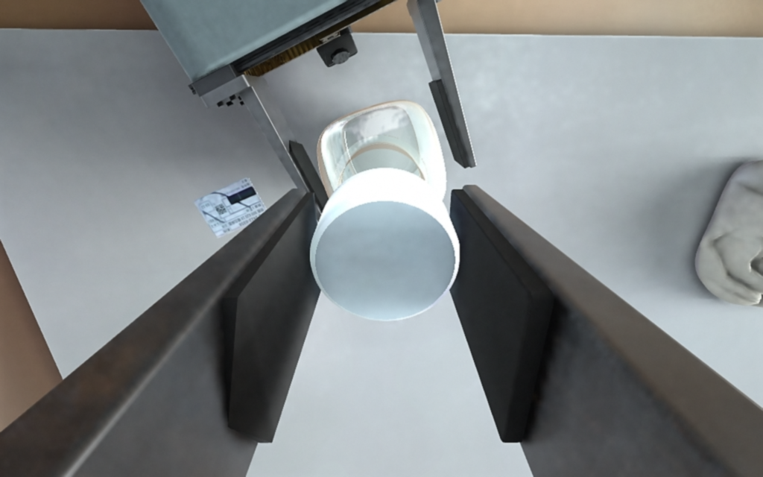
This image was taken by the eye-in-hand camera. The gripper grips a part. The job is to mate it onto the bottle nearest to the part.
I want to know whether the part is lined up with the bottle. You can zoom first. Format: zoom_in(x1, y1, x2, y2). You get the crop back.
zoom_in(260, 90, 500, 330)
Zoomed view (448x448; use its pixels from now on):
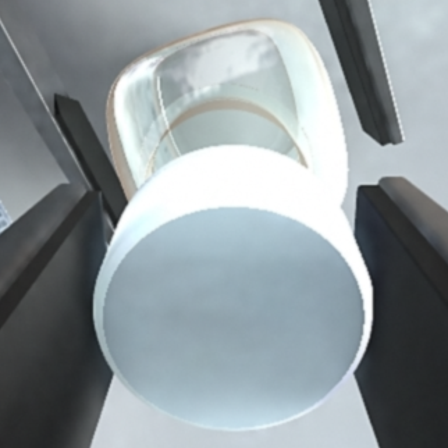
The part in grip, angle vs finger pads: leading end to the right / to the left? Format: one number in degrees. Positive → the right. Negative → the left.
0
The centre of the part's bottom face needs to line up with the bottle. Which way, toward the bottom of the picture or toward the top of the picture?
Up
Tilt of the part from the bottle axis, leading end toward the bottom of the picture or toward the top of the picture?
Up
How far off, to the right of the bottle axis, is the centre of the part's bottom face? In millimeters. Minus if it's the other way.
0.7
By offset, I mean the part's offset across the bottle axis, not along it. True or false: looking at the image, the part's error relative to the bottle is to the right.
True
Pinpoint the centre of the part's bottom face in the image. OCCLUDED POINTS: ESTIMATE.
[232, 258]
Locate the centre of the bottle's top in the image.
[227, 196]
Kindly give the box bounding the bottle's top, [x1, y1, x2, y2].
[143, 108, 312, 275]
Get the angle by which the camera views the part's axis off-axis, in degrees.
26 degrees
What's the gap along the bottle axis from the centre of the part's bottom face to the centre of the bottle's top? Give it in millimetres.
Unclear from nearly end-on: roughly 19 to 32 mm. A look from the side would help.
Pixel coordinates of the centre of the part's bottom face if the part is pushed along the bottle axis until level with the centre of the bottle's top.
[231, 219]
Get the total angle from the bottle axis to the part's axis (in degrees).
7 degrees
